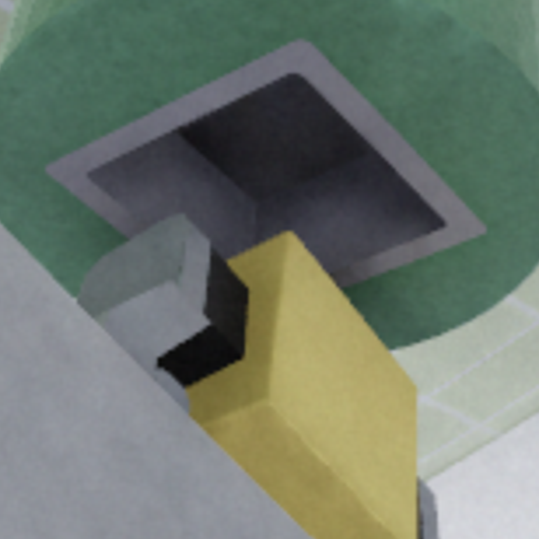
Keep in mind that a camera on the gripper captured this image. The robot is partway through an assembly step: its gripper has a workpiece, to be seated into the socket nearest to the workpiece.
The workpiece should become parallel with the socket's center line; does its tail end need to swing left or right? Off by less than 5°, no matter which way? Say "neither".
neither

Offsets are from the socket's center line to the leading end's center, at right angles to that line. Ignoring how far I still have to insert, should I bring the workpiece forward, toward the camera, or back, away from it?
I should bring it forward.

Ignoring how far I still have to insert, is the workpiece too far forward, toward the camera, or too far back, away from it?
It's too far back.

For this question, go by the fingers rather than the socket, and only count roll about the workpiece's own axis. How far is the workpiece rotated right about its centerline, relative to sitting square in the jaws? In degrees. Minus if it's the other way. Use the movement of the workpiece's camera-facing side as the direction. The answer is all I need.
1

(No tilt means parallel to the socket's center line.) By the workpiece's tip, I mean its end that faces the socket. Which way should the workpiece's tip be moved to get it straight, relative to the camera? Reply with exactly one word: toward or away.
toward
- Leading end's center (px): [257, 355]
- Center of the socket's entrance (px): [267, 200]
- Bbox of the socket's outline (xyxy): [82, 68, 450, 306]
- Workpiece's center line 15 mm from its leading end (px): [244, 428]
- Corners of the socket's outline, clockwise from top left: [82, 174], [296, 68], [450, 226], [244, 306]
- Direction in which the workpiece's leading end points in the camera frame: [0.13, -0.56, 0.82]
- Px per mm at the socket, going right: 7.5
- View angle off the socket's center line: 50°
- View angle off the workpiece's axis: 43°
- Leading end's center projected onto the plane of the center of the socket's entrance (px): [262, 307]
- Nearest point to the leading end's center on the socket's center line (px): [262, 251]
